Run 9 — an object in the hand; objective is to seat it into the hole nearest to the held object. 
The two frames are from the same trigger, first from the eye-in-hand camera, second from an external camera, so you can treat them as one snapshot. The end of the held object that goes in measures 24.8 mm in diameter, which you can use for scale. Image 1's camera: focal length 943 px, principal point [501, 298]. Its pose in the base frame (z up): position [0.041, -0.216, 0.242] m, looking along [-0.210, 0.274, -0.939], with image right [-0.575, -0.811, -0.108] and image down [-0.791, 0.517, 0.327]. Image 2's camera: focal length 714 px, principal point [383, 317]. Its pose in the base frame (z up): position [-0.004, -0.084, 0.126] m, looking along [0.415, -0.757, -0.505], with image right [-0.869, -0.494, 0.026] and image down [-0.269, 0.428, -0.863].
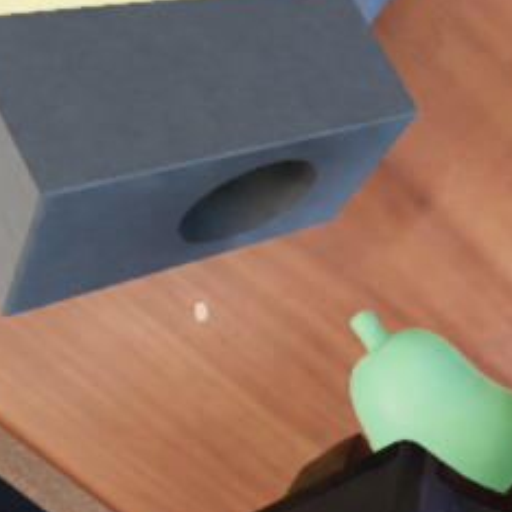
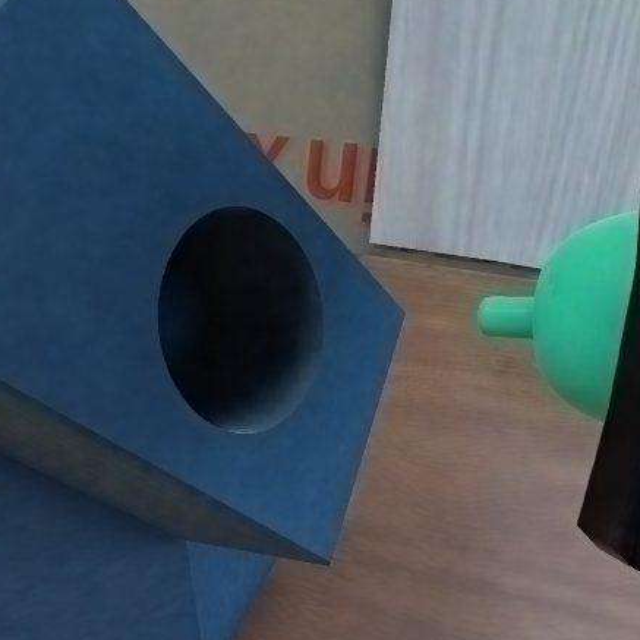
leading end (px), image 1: [358, 314]
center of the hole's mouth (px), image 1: [249, 202]
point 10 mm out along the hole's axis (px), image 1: [275, 249]
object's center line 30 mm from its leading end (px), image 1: [455, 451]
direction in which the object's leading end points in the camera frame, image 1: [-0.58, -0.81, 0.03]
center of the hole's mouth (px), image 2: [251, 319]
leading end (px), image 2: [482, 316]
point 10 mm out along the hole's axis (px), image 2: [314, 314]
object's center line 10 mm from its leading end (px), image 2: [575, 319]
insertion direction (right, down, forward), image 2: [-0.82, 0.06, 0.57]
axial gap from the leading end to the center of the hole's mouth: 27.3 mm
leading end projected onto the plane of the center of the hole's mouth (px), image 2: [292, 329]
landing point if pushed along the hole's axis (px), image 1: [287, 186]

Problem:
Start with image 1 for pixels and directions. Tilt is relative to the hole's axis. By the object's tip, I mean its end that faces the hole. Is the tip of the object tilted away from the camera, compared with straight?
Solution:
No

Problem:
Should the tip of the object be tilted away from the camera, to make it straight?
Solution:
Yes

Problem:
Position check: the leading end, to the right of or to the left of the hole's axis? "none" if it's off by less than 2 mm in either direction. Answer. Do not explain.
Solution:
right

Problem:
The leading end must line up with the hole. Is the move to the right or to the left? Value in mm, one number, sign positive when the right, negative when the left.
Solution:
-7.4

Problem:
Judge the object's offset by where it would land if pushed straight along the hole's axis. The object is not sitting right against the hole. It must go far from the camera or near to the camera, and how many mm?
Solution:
Near to the camera, by 1.3 mm.

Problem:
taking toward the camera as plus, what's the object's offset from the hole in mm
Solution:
-1.3 mm

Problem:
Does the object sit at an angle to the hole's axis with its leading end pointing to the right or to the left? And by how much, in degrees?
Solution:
left, 6.4 degrees

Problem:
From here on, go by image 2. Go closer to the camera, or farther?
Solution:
Closer.

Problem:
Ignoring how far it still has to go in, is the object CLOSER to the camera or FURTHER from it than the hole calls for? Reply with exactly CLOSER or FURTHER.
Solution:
FURTHER

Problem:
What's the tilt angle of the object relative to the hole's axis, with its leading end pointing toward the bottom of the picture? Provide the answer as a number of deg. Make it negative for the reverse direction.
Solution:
-5.4

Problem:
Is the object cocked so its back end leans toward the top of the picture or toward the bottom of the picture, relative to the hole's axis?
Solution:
down
